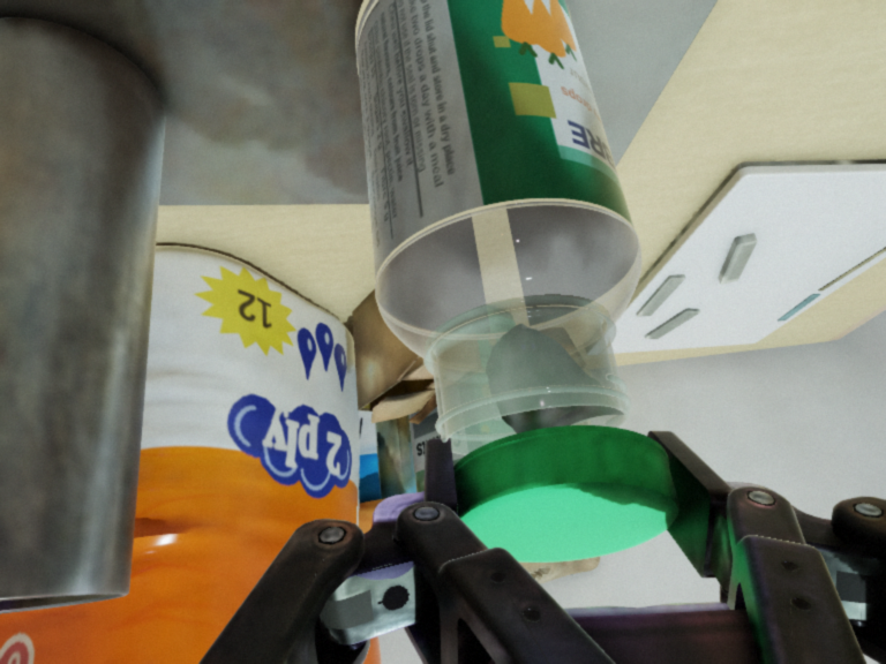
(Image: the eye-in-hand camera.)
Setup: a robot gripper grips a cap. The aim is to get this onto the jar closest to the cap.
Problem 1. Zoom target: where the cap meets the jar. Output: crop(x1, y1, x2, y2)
crop(350, 210, 790, 650)
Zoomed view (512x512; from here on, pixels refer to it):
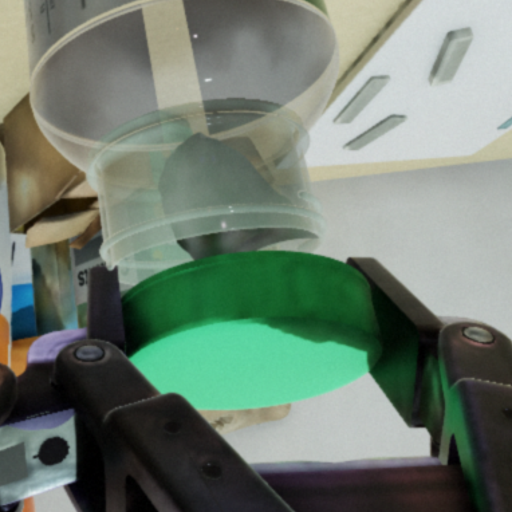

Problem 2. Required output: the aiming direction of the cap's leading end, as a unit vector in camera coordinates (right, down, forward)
[-0.04, -0.78, 0.62]

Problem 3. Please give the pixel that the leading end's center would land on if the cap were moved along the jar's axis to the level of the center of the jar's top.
(229, 260)

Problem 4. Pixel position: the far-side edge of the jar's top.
(219, 281)

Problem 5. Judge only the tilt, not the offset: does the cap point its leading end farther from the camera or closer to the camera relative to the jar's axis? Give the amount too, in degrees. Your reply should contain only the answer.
15° farther

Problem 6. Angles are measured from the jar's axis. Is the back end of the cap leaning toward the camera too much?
Yes

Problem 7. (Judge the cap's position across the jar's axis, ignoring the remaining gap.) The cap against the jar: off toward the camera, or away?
away

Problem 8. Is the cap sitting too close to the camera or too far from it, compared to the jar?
Too far

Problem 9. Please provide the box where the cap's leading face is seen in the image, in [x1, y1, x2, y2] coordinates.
[113, 250, 370, 359]

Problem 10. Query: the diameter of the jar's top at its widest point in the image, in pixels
222

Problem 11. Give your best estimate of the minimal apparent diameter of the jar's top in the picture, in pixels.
50

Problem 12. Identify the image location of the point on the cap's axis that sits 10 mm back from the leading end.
(246, 355)

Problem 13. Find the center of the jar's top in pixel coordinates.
(214, 260)

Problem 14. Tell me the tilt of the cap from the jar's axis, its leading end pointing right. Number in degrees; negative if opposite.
+2

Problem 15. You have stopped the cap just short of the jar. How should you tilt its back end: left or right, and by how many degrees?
Right, 2°

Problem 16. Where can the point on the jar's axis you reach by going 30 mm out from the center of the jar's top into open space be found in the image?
(239, 393)

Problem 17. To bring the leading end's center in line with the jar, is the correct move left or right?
Left

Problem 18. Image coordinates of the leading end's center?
(239, 313)

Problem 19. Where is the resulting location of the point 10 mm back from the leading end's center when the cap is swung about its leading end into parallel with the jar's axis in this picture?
(247, 357)
